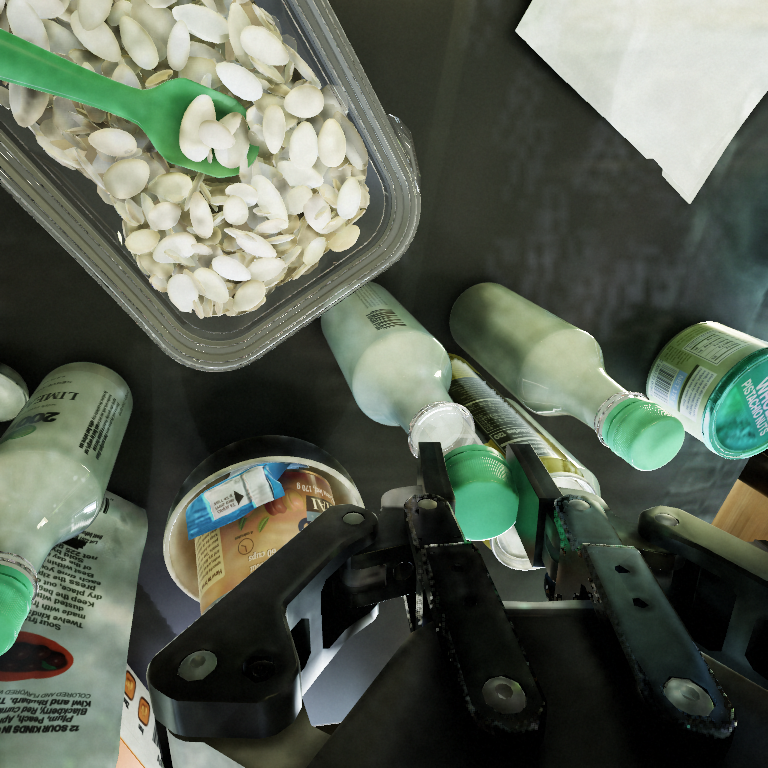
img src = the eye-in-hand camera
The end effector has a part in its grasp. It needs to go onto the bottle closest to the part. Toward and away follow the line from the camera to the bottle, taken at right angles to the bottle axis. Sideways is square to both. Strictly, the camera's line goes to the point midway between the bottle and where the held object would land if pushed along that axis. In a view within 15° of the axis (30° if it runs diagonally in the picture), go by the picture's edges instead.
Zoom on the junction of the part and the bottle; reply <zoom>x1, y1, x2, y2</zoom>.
<zoom>410, 400, 560, 550</zoom>
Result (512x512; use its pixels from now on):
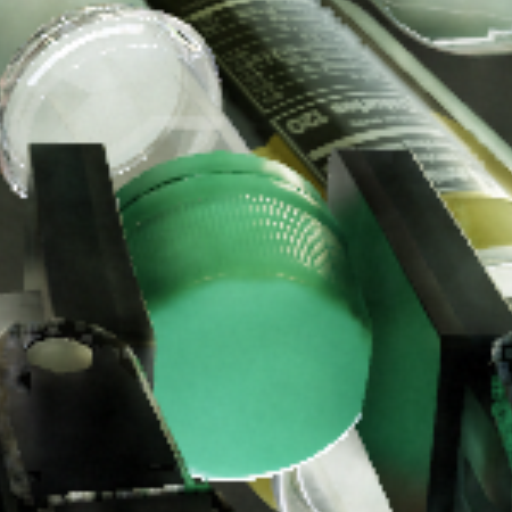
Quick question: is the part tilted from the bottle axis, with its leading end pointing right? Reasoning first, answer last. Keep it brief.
Leading end at (209, 256)
10 mm back along its center line: (226, 322)
If it were straight, that would be at (254, 318)
The difference has a component of 25.1 px left
At about 10.74 px/mm, that's 25.1 / 10.74 = 2.3 mm
Its rear end leans asin(2.3 / 10) = 13° that way, so its leading end points right
Final answer: Yes
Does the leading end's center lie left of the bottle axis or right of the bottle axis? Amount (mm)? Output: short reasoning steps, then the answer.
Leading end at (209, 256), bottle at (167, 198)
Gap along the axis ≈ 10.5 mm
Pushed straight on, it lands at (167, 197)
Its miss has a component of 1.1 px right
Scale that way ≈ 9.69 px/mm
Offset = 1.1 / 9.69 = 0.1 mm
Final answer: Right, 0.1 mm
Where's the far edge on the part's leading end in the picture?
(266, 341)
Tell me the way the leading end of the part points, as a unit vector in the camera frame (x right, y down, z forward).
[0.00, -0.46, 0.89]
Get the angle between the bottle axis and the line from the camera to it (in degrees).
41 degrees
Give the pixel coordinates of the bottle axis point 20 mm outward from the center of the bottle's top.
(251, 316)
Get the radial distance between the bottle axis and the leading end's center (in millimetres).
0.2 mm
